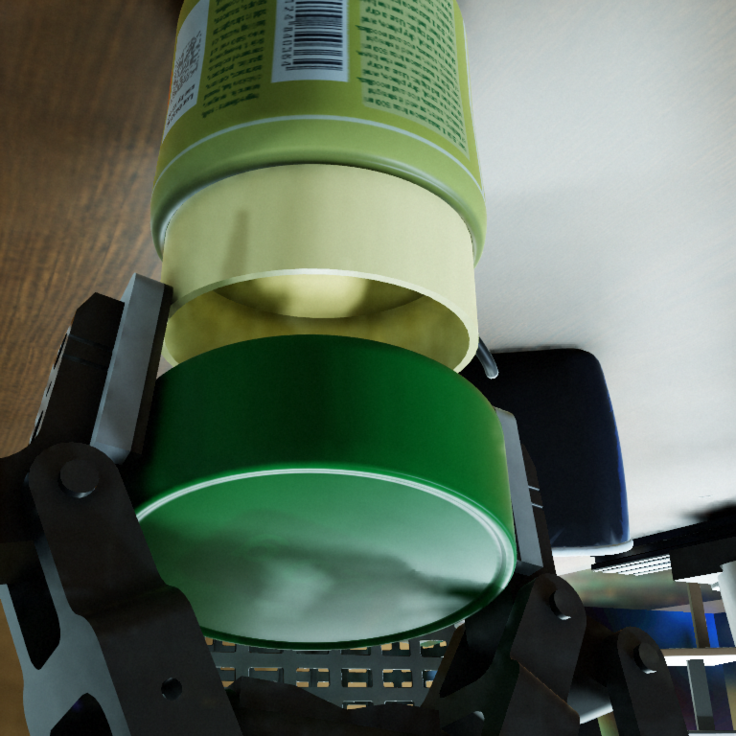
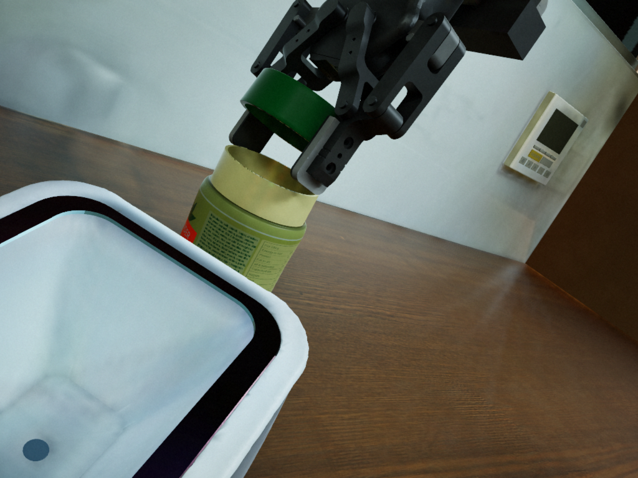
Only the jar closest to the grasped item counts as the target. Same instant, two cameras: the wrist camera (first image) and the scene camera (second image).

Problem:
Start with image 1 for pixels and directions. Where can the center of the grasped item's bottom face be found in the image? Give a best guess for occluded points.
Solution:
(315, 460)
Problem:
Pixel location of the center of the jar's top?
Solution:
(318, 349)
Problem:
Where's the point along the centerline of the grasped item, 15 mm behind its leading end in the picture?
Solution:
(314, 534)
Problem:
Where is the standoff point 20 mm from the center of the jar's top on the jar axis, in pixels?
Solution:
(316, 449)
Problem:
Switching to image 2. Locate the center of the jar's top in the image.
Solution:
(273, 170)
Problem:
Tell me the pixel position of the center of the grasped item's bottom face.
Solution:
(289, 136)
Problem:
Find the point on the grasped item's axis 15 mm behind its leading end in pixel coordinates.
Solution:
(304, 115)
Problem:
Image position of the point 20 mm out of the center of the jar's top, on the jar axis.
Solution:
(288, 139)
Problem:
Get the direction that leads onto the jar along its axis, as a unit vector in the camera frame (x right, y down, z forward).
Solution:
[-0.46, 0.84, 0.28]
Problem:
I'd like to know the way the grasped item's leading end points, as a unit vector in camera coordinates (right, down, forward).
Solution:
[-0.56, 0.83, 0.00]
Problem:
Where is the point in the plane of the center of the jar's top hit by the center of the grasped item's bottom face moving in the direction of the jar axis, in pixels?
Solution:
(272, 170)
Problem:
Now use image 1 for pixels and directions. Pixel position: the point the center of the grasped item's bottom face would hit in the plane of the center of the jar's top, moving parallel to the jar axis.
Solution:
(317, 350)
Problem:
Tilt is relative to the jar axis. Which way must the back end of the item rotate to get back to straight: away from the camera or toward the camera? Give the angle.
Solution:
Away from the camera, 16.8°
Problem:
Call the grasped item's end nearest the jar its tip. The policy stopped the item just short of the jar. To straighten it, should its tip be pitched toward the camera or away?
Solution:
Its tip should be pitched toward the camera.
